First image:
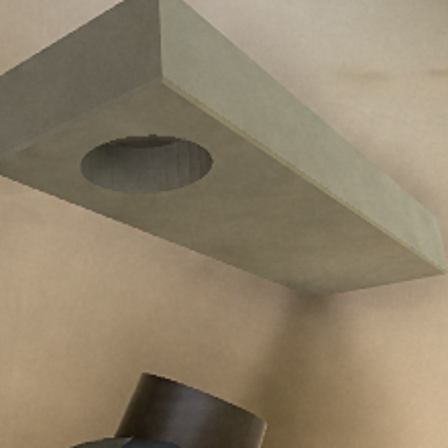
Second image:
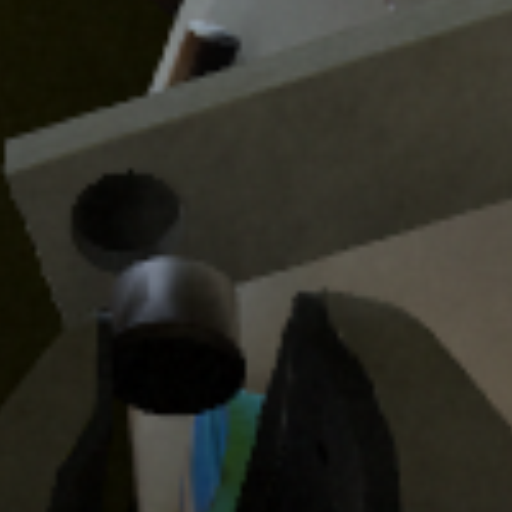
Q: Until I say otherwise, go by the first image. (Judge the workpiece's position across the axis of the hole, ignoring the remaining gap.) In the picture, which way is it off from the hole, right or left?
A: right

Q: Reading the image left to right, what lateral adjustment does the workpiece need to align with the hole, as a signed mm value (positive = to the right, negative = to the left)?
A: -5.4 mm

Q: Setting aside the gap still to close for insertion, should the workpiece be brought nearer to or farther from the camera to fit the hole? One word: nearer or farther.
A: nearer

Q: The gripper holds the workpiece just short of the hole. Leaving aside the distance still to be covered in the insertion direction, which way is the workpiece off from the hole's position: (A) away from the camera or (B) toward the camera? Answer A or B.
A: A

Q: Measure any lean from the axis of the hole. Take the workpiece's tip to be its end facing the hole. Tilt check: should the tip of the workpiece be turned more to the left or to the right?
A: left

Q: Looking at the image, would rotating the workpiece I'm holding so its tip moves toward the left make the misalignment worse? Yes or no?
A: No

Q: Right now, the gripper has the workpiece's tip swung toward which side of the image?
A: Right
